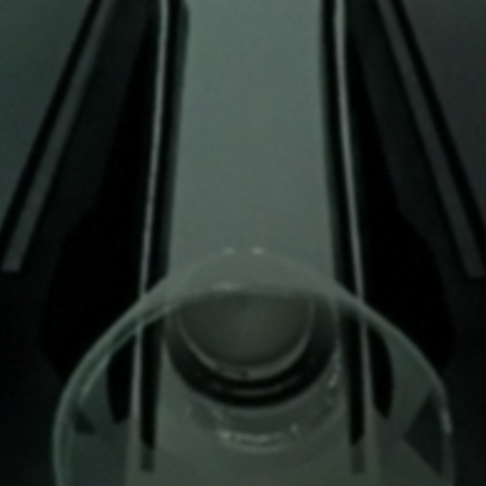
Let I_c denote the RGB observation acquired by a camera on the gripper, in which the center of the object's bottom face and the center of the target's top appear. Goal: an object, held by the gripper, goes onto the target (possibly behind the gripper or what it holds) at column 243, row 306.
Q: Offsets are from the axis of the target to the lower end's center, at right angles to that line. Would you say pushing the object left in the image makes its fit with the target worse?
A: No
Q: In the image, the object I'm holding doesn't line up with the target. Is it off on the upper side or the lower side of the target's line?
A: lower
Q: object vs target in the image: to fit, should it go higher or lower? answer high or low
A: high
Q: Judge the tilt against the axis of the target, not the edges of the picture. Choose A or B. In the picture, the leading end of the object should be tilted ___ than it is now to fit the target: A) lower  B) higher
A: A
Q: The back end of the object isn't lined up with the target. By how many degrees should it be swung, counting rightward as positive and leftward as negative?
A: -2°
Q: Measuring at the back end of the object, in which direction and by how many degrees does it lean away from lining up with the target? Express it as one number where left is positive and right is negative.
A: -2°
